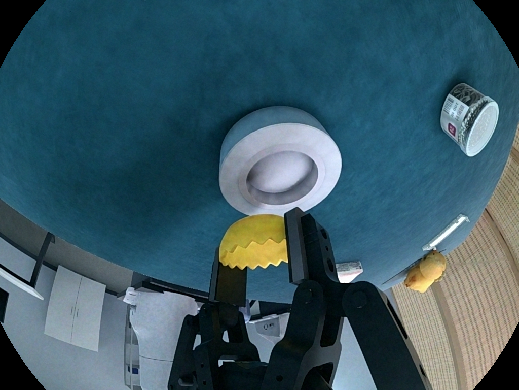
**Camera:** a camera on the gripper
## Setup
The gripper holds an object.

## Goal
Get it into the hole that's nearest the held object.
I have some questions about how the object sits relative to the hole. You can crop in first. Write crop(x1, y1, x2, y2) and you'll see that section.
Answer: crop(130, 120, 340, 330)
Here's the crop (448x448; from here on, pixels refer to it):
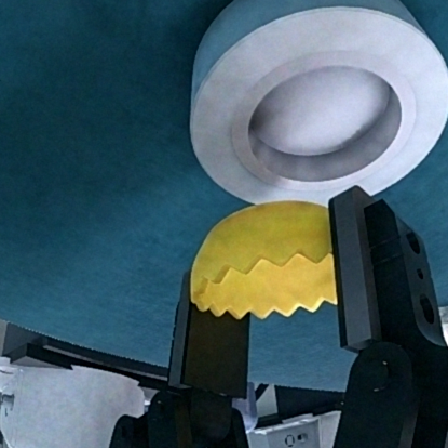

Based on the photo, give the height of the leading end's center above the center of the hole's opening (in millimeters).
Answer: 23.5 mm

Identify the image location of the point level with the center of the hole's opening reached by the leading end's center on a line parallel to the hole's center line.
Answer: [265, 161]

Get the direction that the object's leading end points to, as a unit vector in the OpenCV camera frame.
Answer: [-0.14, -0.81, 0.56]

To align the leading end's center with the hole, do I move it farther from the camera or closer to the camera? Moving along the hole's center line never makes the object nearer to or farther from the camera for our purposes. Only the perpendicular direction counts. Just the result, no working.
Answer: closer

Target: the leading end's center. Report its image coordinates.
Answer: [274, 224]

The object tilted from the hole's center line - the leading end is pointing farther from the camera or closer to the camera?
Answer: closer

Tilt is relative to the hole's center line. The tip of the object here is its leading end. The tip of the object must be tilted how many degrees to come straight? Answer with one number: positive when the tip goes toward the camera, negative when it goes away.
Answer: -8°

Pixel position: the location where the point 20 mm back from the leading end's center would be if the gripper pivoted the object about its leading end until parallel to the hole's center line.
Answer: [283, 289]

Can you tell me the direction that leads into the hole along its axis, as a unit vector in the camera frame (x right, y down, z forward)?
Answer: [-0.12, -0.72, 0.68]

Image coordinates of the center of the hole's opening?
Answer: [327, 130]

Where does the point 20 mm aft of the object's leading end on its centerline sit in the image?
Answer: [285, 293]

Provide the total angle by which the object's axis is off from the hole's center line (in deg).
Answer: 8°
